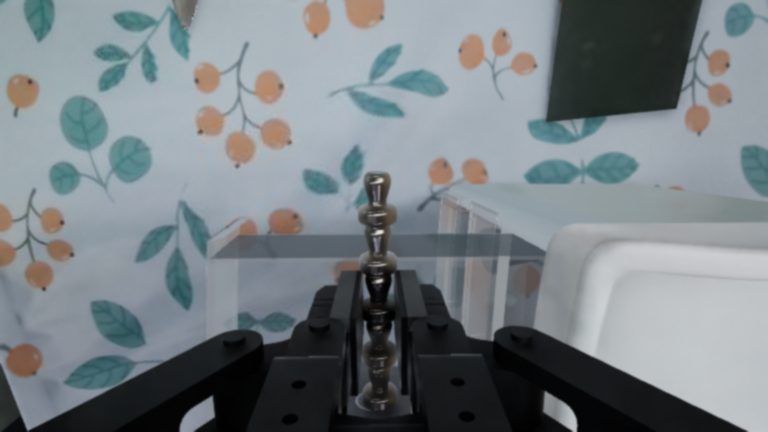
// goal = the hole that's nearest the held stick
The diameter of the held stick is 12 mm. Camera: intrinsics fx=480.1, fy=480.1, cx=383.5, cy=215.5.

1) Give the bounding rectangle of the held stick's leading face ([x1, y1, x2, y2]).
[362, 392, 397, 414]

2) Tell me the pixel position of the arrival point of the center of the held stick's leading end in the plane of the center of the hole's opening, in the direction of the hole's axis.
[380, 408]

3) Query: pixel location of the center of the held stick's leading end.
[380, 403]

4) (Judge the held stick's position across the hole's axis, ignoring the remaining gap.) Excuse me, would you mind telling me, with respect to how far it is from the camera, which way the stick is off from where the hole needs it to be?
Too near the camera

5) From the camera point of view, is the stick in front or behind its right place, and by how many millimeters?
In front, 5 mm

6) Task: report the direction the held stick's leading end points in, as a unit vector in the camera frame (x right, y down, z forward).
[0.01, 0.97, 0.24]

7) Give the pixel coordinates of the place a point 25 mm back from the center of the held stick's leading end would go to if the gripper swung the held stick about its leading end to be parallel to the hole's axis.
[379, 332]

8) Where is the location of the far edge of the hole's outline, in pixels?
[375, 390]

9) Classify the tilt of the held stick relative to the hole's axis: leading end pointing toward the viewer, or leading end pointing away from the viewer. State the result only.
away

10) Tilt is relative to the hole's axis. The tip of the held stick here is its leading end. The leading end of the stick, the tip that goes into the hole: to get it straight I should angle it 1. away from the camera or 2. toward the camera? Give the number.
2

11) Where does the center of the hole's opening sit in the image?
[375, 399]
